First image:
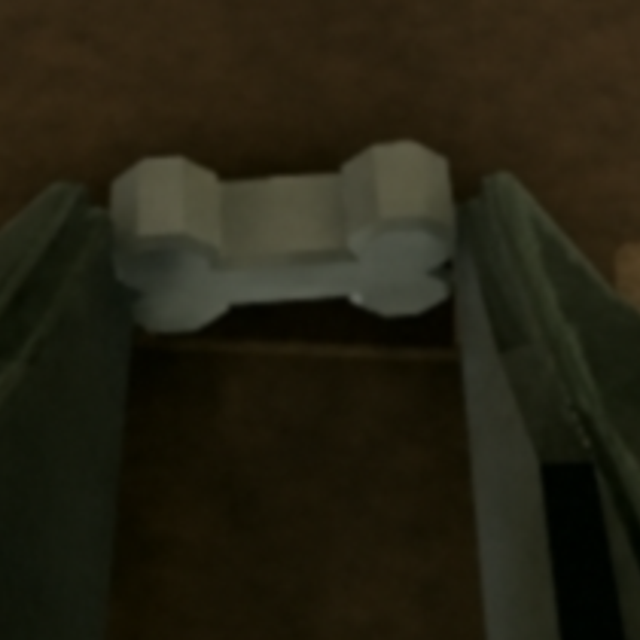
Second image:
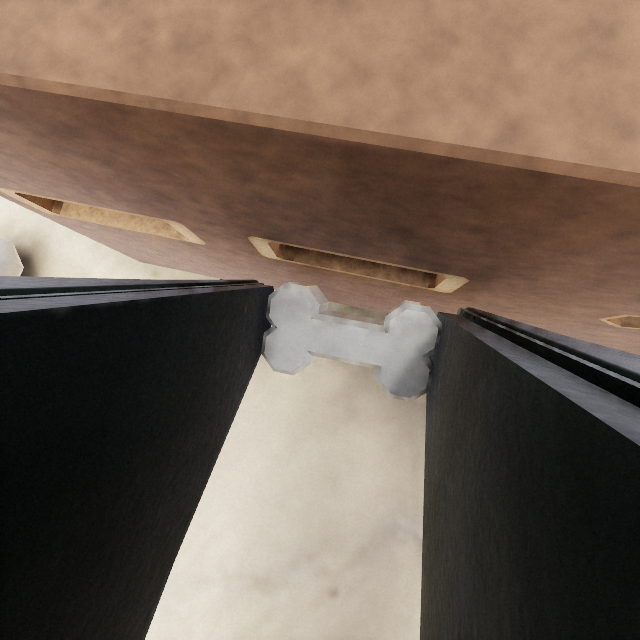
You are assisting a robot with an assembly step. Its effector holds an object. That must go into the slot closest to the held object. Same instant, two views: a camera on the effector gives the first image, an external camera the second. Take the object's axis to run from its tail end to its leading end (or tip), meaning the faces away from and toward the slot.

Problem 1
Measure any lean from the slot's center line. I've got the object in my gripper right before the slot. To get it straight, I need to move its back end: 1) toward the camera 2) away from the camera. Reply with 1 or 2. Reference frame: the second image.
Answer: 1

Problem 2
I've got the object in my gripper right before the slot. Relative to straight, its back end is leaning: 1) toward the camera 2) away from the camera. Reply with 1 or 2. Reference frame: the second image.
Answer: 2

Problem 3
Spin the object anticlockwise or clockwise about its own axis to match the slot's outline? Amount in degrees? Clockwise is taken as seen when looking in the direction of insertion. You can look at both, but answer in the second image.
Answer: clockwise, 6.3°

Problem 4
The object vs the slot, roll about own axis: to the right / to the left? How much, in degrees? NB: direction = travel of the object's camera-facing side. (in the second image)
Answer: left, 6.3°

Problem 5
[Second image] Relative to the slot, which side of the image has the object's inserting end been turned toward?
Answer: Left

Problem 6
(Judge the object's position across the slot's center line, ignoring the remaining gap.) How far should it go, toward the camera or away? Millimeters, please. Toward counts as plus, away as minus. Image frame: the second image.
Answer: -0.8 mm

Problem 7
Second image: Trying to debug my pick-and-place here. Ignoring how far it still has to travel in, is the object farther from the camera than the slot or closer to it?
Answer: Closer

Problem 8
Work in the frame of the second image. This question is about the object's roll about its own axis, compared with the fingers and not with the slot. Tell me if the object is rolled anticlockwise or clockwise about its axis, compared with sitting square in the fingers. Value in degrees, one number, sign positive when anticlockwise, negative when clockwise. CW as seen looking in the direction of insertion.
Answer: +2.4
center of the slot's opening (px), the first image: (305, 290)
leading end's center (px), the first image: (288, 283)
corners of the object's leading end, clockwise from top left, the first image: (144, 251), (426, 230), (437, 316), (143, 338)
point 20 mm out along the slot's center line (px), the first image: (304, 232)
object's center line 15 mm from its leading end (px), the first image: (281, 201)
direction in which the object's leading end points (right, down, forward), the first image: [0.02, 0.66, 0.75]
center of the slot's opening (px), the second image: (354, 266)
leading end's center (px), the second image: (357, 293)
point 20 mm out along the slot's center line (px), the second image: (332, 368)
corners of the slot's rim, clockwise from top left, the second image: (266, 241), (448, 276), (433, 289), (277, 258)
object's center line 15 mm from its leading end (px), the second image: (344, 369)
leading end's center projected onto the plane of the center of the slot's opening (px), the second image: (363, 267)
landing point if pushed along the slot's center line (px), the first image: (289, 296)
